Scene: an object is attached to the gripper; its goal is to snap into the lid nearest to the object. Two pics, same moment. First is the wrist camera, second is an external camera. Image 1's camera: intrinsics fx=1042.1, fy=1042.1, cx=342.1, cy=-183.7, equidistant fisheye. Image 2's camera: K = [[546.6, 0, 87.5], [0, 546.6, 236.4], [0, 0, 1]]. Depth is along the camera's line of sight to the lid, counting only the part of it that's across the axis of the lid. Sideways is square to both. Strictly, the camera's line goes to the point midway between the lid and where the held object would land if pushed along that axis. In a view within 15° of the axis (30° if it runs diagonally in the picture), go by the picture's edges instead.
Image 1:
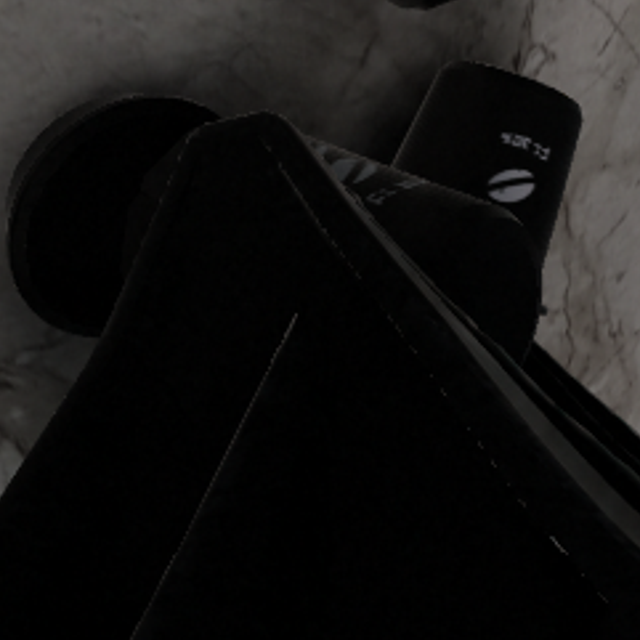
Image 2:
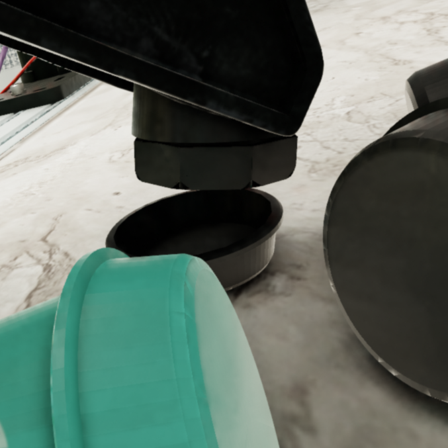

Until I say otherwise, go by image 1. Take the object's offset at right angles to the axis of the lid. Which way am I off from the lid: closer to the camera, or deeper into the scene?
Deeper into the scene.

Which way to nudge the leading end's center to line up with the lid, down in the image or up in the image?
Down

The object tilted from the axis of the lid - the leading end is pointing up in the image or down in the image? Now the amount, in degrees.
Down, 12 degrees

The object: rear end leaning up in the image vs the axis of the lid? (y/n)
Yes
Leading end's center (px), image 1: (218, 234)
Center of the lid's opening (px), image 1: (139, 226)
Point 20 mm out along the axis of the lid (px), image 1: (223, 302)
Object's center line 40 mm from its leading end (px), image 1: (474, 326)
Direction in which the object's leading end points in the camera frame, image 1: [-0.72, 0.03, 0.69]
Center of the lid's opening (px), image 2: (189, 220)
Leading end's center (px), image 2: (212, 171)
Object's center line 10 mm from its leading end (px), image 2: (212, 119)
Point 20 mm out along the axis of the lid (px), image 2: (169, 127)
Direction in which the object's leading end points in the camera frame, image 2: [0.07, 0.94, 0.32]
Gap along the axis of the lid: 9.7 mm
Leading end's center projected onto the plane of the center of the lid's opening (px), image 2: (221, 215)
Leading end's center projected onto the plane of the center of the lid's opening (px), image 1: (178, 201)
